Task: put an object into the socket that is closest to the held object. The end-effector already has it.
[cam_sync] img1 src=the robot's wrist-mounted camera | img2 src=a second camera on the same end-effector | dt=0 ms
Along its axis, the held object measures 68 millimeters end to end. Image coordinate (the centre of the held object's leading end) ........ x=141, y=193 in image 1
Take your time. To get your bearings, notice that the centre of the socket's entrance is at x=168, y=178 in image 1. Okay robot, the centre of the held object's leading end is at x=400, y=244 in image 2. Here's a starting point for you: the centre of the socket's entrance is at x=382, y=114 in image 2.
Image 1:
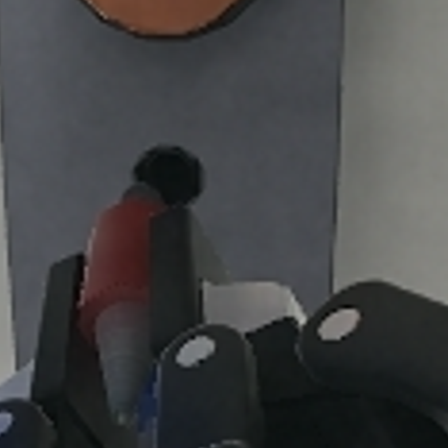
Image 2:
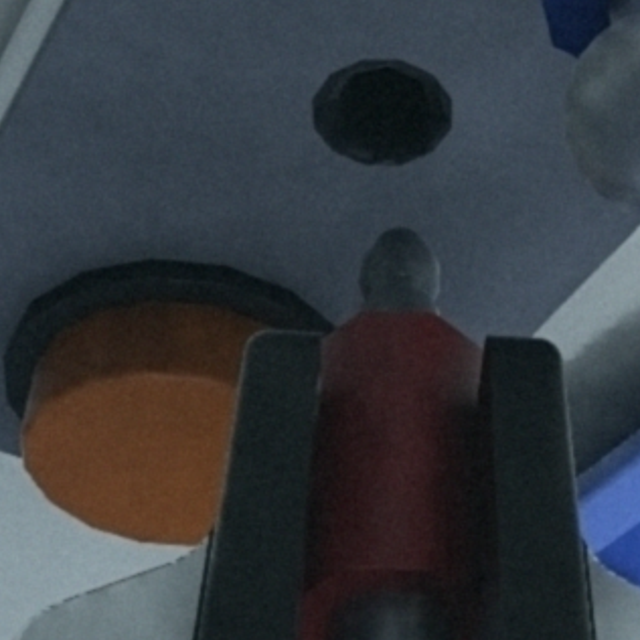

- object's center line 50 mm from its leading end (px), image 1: x=128, y=345
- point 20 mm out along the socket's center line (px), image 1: x=161, y=219
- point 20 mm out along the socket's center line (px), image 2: x=379, y=247
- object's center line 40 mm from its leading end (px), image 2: x=392, y=567
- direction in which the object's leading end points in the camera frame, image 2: [0.00, -0.64, 0.77]
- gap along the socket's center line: 14.9 mm
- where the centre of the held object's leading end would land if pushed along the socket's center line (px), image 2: x=400, y=146
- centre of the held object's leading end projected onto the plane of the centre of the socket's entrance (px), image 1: x=148, y=164
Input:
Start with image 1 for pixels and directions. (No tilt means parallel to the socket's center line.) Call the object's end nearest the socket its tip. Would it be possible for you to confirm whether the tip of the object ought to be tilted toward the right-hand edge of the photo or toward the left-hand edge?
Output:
It ought to be tilted toward the right-hand edge.
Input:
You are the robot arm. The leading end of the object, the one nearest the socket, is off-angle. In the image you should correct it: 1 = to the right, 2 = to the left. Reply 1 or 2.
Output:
1
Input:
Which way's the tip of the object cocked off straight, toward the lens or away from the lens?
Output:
Toward
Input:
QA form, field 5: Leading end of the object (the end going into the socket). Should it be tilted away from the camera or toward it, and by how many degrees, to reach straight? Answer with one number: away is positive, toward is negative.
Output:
3°
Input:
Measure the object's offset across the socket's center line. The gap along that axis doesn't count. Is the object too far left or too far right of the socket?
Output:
left
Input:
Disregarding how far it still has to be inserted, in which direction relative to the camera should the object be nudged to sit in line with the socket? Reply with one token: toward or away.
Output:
away
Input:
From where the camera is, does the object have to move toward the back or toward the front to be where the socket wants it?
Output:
back
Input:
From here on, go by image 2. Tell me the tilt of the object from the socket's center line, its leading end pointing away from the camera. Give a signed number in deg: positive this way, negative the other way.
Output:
5
